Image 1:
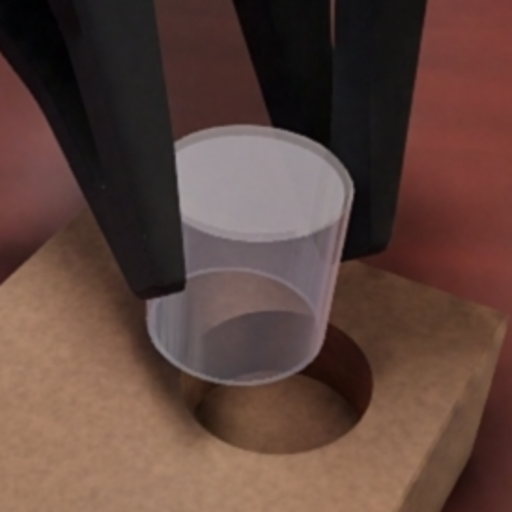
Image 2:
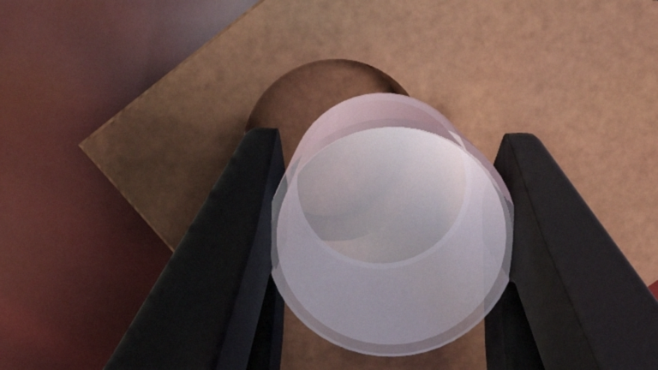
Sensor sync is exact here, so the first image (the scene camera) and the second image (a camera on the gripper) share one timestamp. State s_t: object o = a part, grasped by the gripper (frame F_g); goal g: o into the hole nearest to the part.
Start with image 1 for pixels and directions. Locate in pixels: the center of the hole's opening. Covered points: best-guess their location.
[275, 377]

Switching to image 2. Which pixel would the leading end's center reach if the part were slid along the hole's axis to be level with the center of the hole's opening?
[369, 167]

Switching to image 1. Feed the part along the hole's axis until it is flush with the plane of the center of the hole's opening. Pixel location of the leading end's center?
[236, 377]

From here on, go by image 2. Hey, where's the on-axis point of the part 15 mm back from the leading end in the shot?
[386, 216]

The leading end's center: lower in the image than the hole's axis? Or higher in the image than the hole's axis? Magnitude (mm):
2.3 mm lower

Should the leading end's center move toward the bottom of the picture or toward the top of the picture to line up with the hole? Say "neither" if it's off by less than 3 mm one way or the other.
neither

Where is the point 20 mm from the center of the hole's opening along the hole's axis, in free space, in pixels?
[348, 181]

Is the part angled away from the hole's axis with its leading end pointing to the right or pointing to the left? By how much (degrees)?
6° right

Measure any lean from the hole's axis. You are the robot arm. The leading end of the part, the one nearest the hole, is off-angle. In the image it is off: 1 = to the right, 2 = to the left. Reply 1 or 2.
1

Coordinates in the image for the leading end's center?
[381, 184]

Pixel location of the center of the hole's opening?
[335, 153]

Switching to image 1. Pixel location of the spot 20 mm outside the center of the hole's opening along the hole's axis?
[277, 281]

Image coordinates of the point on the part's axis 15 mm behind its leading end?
[244, 238]

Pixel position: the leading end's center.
[235, 322]

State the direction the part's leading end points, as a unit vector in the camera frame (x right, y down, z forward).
[0.00, 0.73, 0.69]

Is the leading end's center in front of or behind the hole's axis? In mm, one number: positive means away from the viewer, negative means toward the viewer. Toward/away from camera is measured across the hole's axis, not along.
0.0
